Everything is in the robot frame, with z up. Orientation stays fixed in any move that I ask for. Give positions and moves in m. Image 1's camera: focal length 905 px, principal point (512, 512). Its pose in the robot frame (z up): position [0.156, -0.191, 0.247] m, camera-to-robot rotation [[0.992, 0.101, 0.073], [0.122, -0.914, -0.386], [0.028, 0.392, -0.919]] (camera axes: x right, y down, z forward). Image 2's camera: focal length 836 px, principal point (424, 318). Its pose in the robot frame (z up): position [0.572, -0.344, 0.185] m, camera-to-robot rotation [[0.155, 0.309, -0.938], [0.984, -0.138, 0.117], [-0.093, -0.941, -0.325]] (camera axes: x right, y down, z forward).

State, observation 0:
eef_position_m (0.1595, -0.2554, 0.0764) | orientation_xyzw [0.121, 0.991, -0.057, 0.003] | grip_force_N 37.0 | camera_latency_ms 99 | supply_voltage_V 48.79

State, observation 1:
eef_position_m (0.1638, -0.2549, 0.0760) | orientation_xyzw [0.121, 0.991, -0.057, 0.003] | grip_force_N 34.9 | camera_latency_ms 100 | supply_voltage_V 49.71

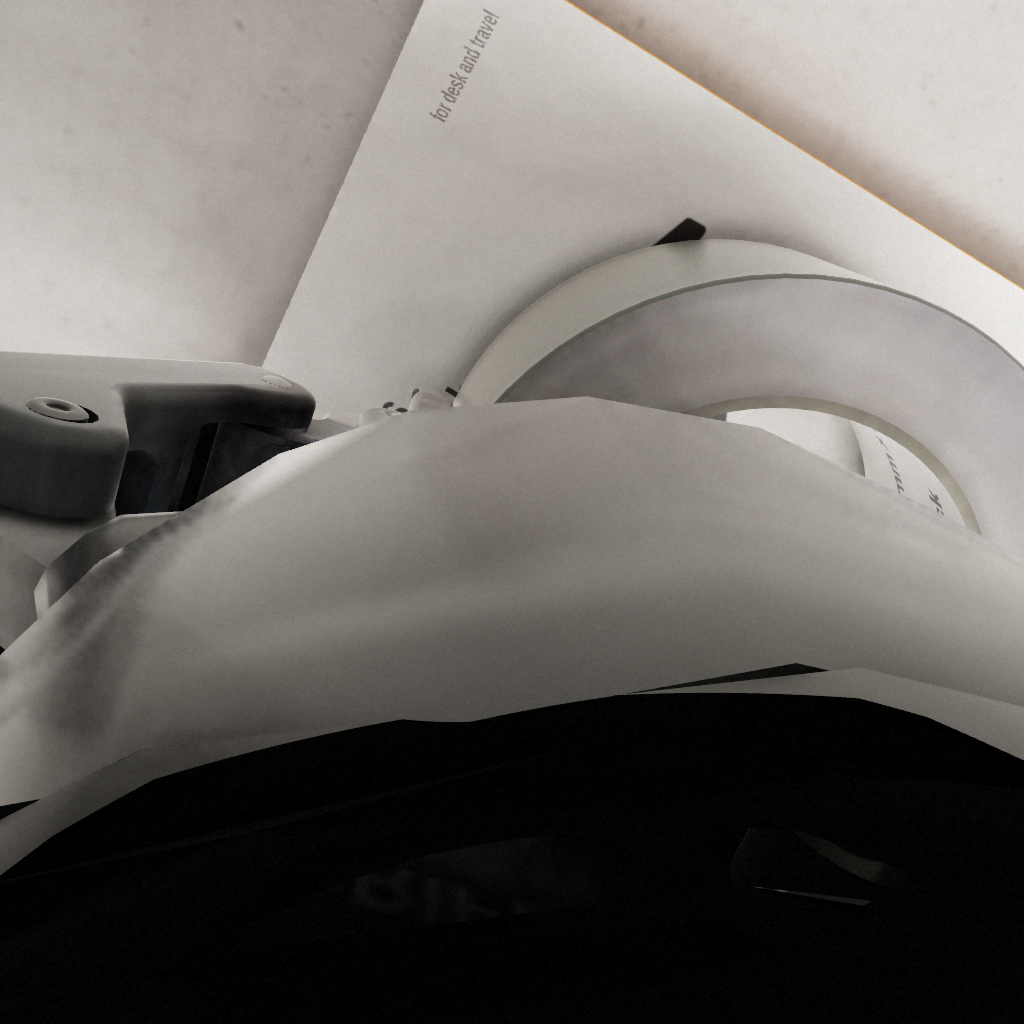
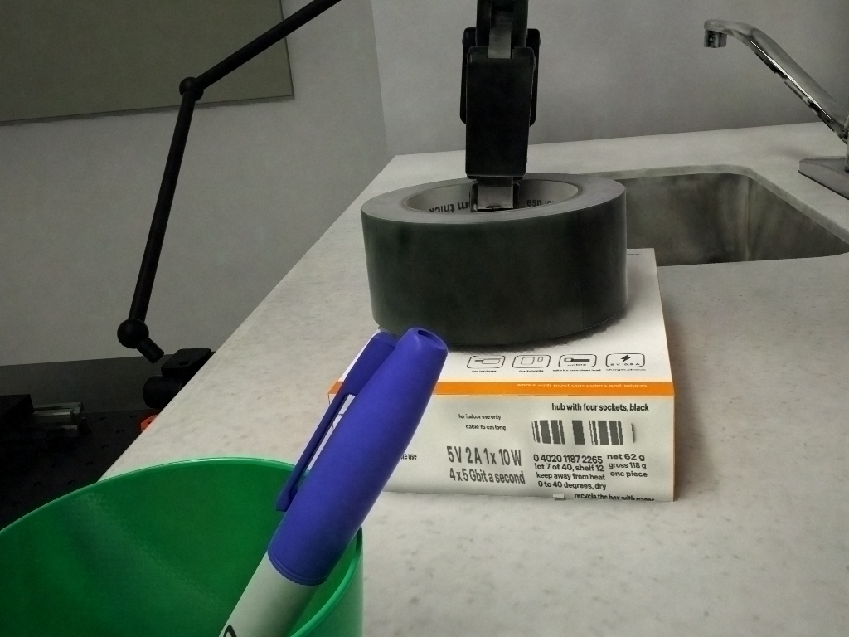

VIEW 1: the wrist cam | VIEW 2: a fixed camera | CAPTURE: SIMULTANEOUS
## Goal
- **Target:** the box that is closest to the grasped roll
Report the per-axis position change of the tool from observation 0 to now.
(0.0043, 0.0005, -0.0004)

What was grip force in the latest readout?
34.9 N

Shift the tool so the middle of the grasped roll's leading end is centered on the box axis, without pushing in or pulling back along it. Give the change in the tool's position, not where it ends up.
(0.0032, 0.0105, 0.0000)
